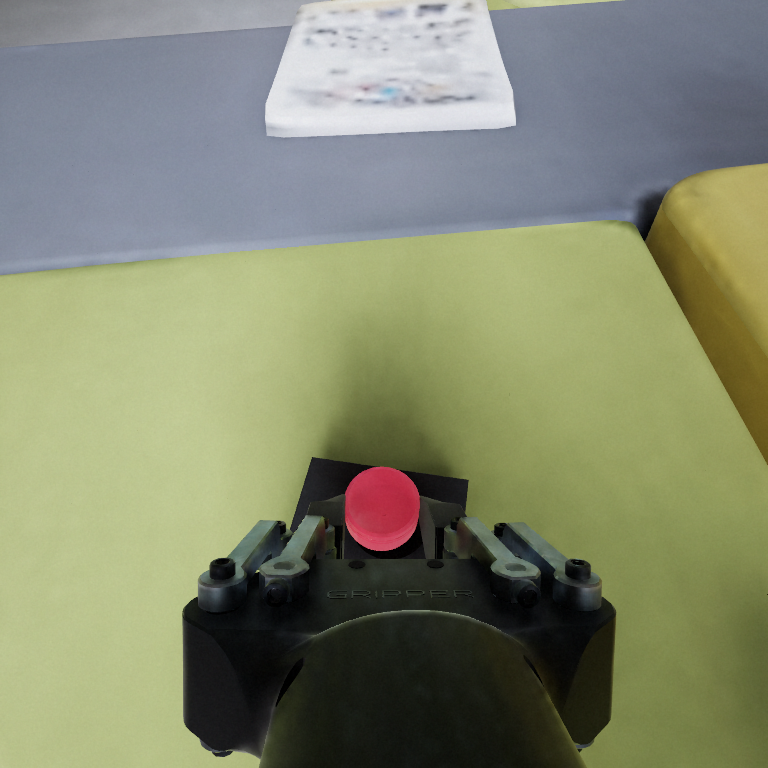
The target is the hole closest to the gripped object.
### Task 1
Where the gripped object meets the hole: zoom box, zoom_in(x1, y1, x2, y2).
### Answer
zoom_in(280, 440, 450, 610)
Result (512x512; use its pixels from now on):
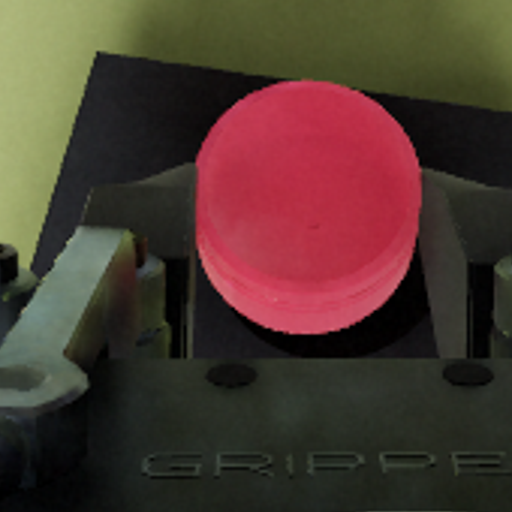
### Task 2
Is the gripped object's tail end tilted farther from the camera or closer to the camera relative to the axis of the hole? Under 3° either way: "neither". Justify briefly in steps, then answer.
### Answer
Bottom at (305, 233)
10 mm back along its center line: (306, 205)
If it were straight, that would be at (301, 204)
The difference has a component of 1.4 px closer to the camera
At about 6.55 px/mm, that's 1.4 / 6.55 = 0.2 mm
Its tail end leans asin(0.2 / 10) = 1° that way, so its bottom points farther from the camera
Answer: neither
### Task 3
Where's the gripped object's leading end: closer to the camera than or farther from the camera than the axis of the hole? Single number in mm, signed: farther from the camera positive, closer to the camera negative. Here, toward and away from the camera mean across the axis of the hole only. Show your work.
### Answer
Bottom at (305, 233), hole at (331, 242)
Gap along the axis ≈ 2.2 mm
Pushed straight in, it lands at (306, 239)
Its miss has a component of 5.8 px farther from the camera
Scale that way ≈ 6.38 px/mm
Offset = 5.8 / 6.38 = 0.9 mm
Answer: 0.9
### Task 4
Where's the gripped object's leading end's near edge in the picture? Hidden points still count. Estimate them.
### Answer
(316, 337)
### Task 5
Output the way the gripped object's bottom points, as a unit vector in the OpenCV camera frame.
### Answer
[-0.02, 0.60, 0.80]
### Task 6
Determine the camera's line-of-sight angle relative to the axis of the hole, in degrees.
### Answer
23°
